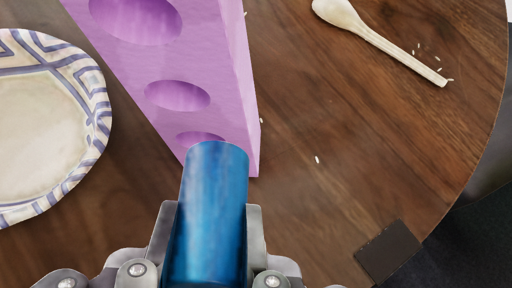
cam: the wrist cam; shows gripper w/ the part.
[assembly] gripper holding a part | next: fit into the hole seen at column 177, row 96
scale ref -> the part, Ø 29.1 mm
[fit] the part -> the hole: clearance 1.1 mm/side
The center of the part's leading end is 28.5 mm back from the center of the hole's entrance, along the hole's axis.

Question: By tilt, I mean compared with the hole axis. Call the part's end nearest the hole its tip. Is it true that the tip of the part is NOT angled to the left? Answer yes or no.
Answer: yes

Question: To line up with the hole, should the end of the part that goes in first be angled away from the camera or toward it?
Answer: toward

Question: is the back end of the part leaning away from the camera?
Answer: no

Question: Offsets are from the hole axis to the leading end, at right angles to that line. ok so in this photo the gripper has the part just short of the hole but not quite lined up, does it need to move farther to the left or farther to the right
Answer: farther to the left

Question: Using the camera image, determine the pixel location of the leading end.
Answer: [217, 158]

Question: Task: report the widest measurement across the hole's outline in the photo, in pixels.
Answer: 67

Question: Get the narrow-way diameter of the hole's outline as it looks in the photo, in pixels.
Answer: 30

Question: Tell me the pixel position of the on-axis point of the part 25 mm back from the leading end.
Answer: [212, 207]

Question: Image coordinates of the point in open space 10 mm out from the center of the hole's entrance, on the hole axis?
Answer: [175, 115]

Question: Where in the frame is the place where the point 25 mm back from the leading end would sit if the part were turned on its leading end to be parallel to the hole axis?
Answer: [212, 212]

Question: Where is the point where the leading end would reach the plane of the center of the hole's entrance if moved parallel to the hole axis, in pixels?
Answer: [223, 102]
